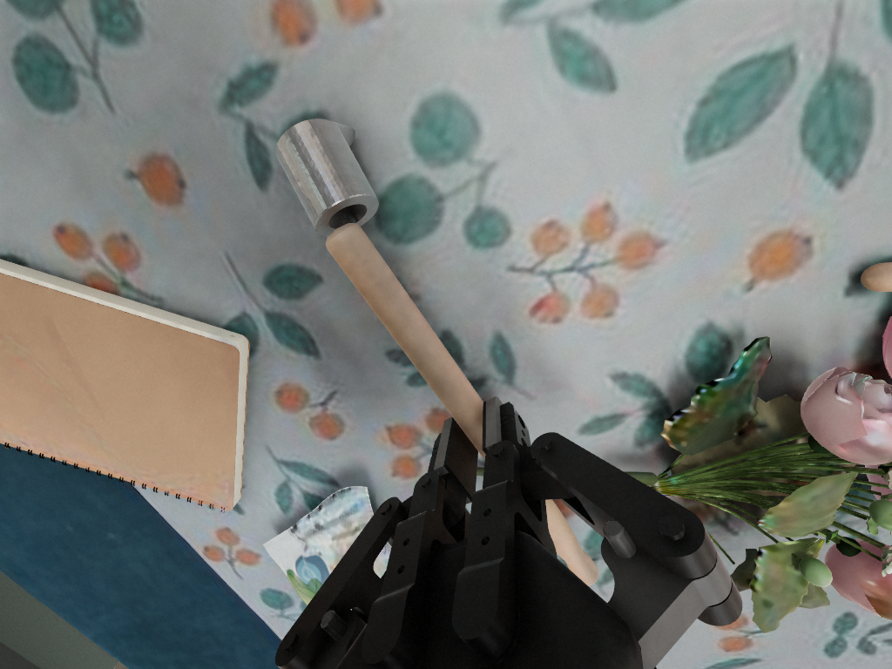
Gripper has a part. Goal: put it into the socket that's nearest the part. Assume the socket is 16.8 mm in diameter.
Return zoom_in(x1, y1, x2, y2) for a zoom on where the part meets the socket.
zoom_in(260, 150, 450, 340)
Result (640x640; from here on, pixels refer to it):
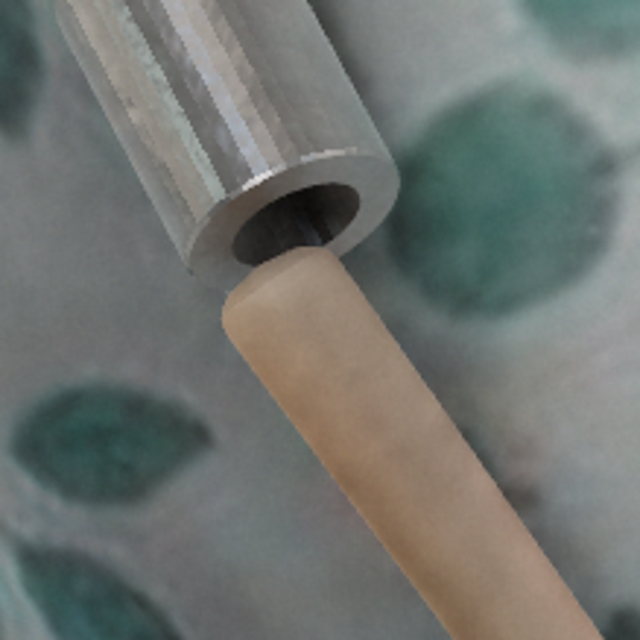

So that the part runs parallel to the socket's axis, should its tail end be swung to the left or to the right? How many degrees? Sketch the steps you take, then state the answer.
Leading end at x=259, y=264
30 mm back along its center line: x=409, y=472
If it were straight, that would be at x=377, y=485
The difference has a component of 33.6 px to the right
At about 8.23 px/mm, that's 33.6 / 8.23 = 4.1 mm
Its tail end leans asin(4.1 / 30) = 8° that way, so its leading end points to the left
Final answer: Left, 8°

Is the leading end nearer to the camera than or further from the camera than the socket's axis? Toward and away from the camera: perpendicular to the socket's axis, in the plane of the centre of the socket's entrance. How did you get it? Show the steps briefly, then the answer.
Leading end at x=259, y=264, socket at x=297, y=226
Gap along the axis ≈ 3.2 mm
Pushed straight in, it lands at x=247, y=241
Its miss has a component of 7.6 px nearer to the camera
Scale that way ≈ 3.8 px/mm
Offset = 7.6 / 3.8 = 2.0 mm
Final answer: Nearer

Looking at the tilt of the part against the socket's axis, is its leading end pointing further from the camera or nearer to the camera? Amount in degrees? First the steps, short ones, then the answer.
If it were straight, the part would be seen about 66° from end-on
It's seen about 85° from end-on
Its tail end leans 85 - 66 = 19° further from the camera, so its leading end points nearer to the camera
Final answer: Nearer, 19°

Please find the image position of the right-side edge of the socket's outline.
x=360, y=195

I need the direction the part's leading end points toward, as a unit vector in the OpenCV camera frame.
[-0.54, -0.79, -0.29]

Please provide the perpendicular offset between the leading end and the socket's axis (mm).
6.5 mm
